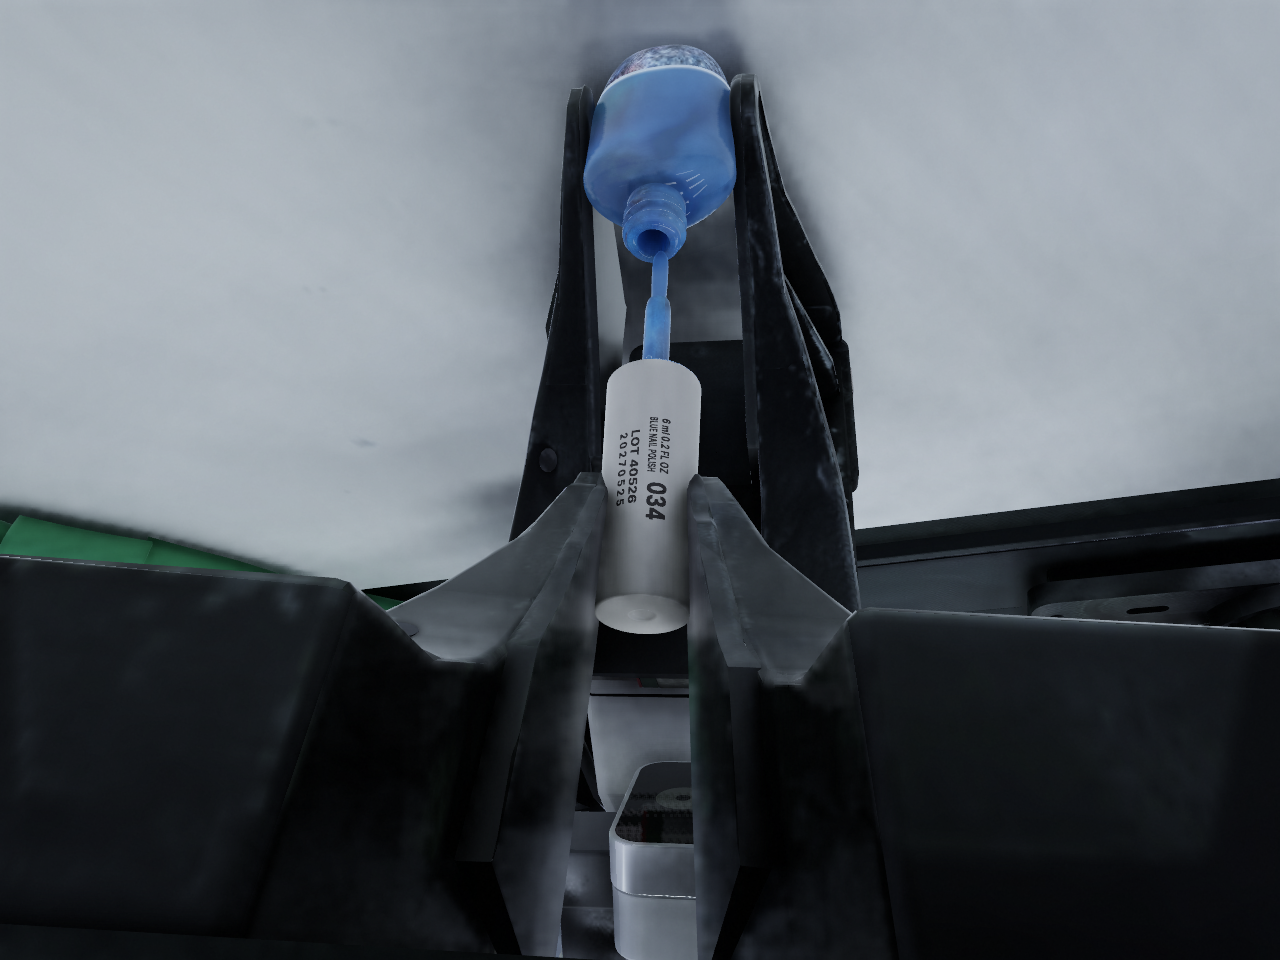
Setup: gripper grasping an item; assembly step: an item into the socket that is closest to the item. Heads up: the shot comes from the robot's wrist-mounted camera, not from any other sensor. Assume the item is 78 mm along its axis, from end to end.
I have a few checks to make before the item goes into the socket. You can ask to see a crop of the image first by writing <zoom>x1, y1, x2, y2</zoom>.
<zoom>590, 180, 760, 350</zoom>
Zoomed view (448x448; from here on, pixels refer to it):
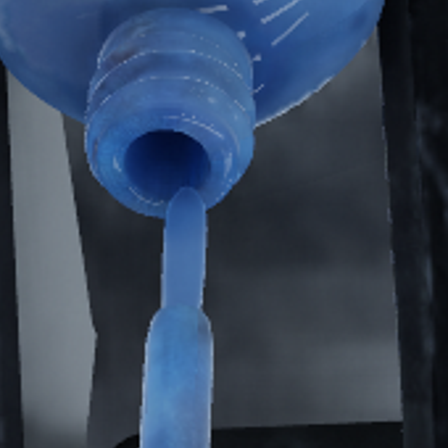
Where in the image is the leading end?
x=187, y=193
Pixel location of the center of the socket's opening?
x=166, y=165
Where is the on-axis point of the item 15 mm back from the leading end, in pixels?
x=179, y=340
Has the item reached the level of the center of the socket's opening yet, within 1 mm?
Yes
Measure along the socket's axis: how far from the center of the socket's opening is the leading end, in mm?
0 mm
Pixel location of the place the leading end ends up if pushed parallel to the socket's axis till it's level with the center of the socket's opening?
x=187, y=191
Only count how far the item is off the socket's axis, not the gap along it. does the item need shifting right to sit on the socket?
no
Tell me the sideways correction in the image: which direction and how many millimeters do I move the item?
Left, 2 mm
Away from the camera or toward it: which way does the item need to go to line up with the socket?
toward
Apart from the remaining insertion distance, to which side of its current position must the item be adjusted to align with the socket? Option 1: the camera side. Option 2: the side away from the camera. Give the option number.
1
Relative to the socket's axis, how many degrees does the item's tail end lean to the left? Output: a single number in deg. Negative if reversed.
-0.6
